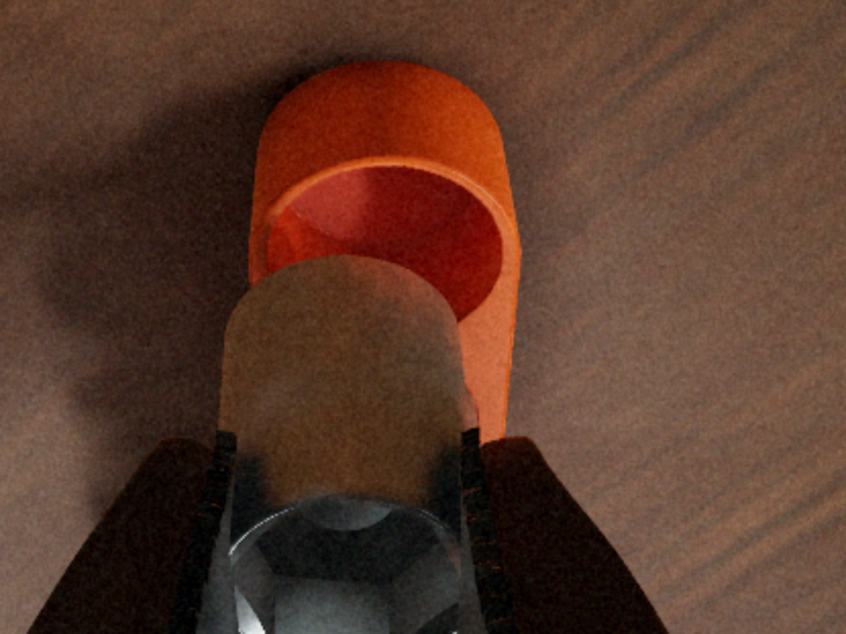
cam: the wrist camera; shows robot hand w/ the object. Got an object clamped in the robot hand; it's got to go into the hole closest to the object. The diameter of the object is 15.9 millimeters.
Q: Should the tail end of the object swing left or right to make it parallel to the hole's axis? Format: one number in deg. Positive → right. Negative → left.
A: -1
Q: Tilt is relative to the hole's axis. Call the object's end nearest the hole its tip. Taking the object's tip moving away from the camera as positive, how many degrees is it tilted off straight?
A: 3°
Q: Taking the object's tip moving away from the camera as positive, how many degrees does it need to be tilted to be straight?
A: -3°
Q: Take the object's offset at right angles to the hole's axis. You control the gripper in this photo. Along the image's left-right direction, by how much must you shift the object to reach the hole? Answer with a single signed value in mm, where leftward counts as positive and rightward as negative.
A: -3 mm
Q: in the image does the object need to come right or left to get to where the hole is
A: right
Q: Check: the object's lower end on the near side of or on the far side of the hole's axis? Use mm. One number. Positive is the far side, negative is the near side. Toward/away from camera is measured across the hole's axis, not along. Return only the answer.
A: 3
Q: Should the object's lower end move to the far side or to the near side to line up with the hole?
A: Near side
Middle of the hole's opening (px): (384, 257)
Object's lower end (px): (342, 341)
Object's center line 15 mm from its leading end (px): (347, 513)
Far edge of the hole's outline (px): (385, 341)
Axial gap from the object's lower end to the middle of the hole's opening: 5 mm
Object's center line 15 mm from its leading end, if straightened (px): (344, 521)
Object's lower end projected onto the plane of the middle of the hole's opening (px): (341, 290)
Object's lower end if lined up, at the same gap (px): (386, 308)
